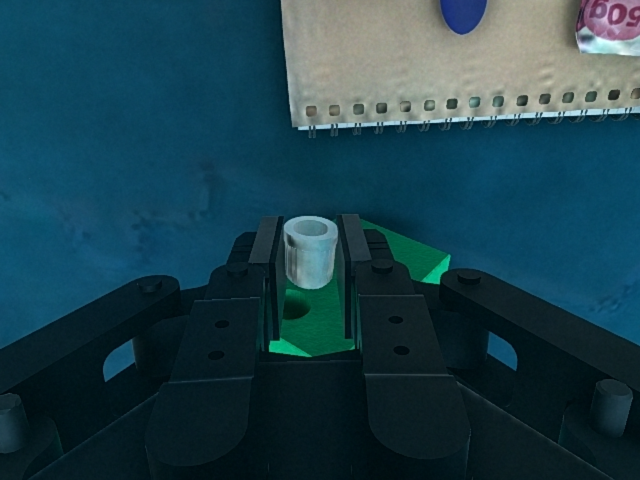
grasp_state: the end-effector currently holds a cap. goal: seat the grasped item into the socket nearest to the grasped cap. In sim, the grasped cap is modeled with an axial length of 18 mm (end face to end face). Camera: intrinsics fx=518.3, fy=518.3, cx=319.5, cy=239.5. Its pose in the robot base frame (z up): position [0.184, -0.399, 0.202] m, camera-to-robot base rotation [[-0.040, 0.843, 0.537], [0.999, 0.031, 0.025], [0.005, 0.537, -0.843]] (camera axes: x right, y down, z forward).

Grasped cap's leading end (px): [309, 278]
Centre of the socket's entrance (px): [287, 304]
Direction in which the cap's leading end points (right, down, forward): [-0.05, 0.88, 0.48]
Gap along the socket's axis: 17 mm
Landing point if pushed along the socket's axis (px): [307, 321]
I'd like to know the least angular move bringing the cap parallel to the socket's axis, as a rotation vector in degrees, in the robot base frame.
[0, 4, 1]
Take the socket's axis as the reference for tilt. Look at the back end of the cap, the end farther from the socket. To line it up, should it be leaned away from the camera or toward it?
Toward it
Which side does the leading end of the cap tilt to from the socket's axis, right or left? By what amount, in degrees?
1° left
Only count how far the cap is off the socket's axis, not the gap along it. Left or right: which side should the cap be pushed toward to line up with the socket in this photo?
left
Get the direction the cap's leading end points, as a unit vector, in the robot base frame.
[1.00, -0.01, 0.07]
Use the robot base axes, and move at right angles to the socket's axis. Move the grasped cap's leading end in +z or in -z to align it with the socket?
-z
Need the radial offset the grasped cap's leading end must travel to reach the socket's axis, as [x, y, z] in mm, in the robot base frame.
[0.0, -7.0, -8.7]
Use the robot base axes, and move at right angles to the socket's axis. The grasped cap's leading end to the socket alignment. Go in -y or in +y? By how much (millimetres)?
7 mm -y
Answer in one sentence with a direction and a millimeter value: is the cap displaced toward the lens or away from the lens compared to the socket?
It is displaced 9 mm toward the lens.
